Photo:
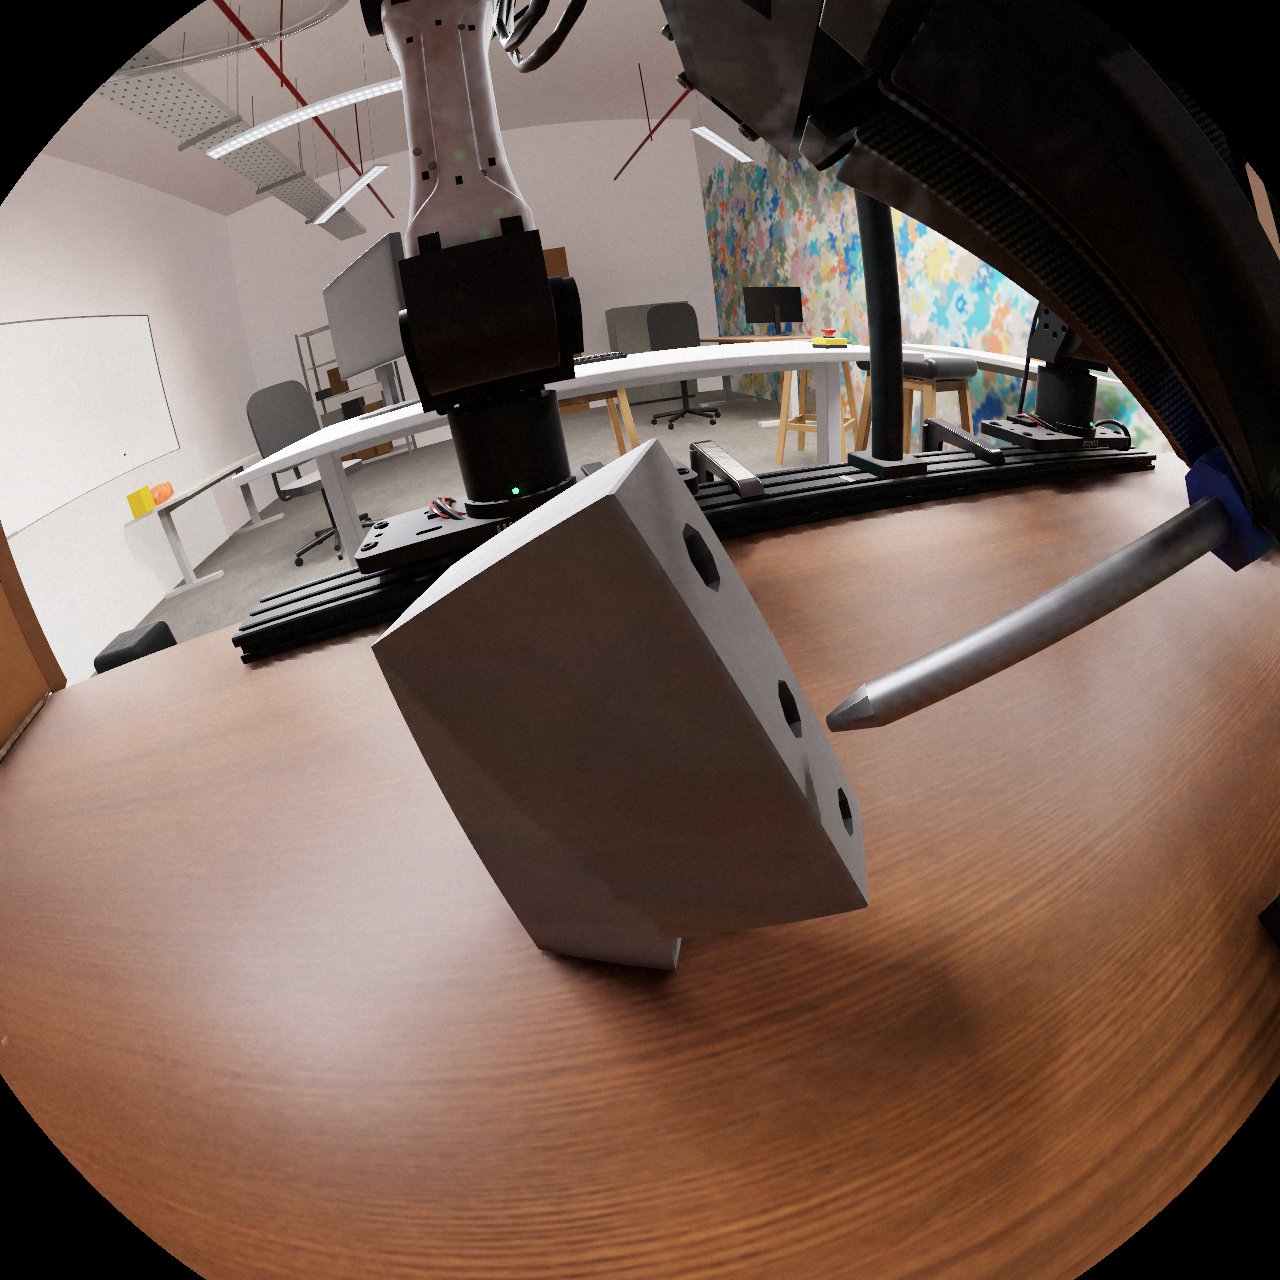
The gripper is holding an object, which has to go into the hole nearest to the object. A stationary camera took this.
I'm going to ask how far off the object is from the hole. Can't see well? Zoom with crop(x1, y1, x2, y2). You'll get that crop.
crop(700, 580, 1010, 890)
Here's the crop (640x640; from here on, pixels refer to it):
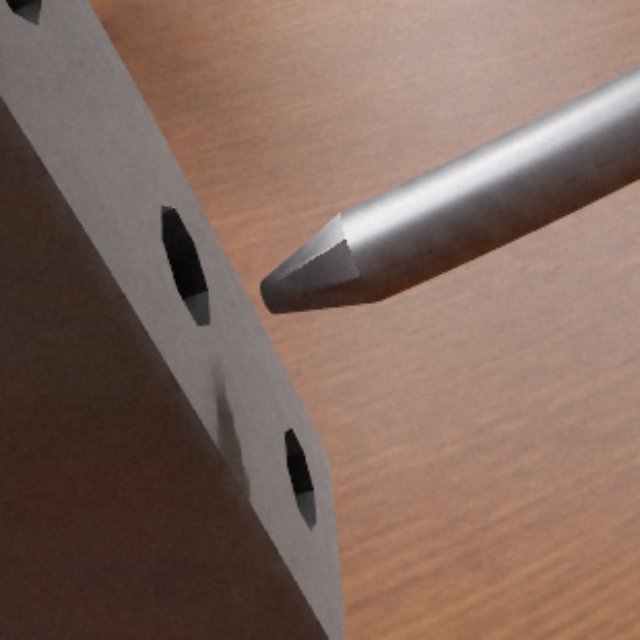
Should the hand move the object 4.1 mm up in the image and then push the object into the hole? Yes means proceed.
No. Tilt the object's tail end 4 degrees down in the image and 4 degrees farther from the camera, pivoting on its leading end. Then make that move, and slide it straight in.
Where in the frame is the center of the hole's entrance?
[186, 265]
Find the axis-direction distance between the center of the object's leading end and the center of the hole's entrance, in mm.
4.7 mm
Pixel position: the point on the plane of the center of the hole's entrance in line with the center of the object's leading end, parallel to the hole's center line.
[205, 319]
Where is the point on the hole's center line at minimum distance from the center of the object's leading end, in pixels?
[246, 244]
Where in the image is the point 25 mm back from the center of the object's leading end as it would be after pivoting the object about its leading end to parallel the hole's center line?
[597, 176]
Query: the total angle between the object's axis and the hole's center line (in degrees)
6 degrees
